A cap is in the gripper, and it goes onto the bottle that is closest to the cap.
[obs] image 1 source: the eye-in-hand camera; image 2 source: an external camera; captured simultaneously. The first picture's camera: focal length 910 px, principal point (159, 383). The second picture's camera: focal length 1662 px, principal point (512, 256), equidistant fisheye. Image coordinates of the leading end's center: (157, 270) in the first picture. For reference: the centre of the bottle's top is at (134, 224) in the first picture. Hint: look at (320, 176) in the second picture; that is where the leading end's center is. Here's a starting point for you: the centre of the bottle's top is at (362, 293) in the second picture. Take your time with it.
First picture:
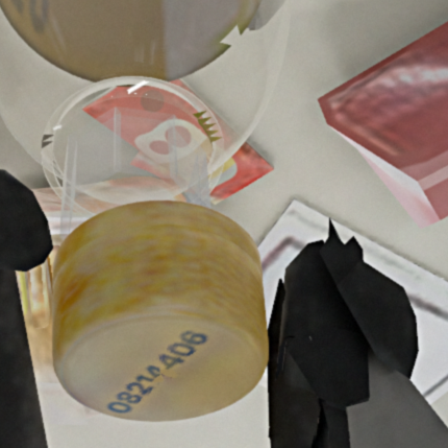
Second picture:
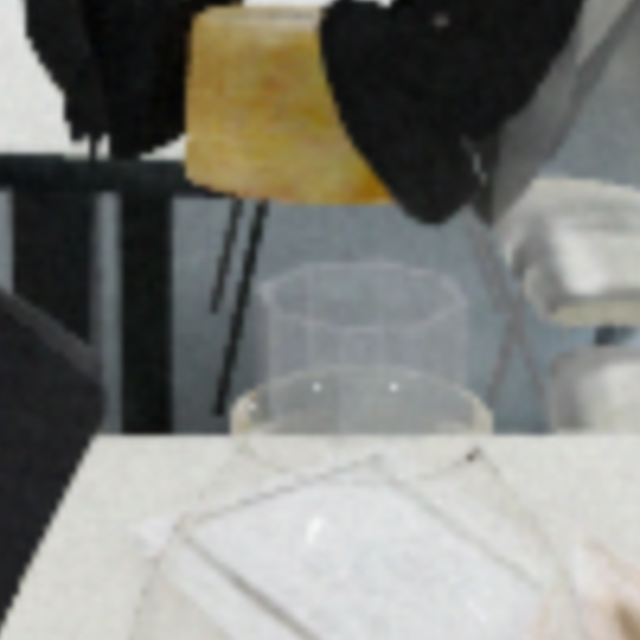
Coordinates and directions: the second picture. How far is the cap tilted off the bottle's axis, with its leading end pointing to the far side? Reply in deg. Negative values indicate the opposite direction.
-5
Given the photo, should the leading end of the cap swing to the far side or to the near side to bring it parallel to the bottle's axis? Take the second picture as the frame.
far side
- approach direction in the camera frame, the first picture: [-0.02, -0.80, 0.60]
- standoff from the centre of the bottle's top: 14.4 mm
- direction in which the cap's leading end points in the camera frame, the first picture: [-0.03, -0.85, 0.52]
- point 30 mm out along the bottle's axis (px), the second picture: (369, 28)
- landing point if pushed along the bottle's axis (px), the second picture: (318, 302)
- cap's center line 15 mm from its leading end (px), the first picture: (160, 359)
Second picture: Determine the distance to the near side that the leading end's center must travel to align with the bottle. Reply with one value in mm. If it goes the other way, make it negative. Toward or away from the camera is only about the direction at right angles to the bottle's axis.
-3.0
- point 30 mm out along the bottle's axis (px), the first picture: (135, 378)
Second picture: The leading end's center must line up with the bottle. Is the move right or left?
right
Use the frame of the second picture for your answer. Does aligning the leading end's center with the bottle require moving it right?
yes
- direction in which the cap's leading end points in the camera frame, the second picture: [-0.07, 0.97, 0.24]
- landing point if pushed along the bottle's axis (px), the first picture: (155, 200)
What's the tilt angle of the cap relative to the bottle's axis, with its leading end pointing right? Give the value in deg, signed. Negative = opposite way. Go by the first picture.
-1
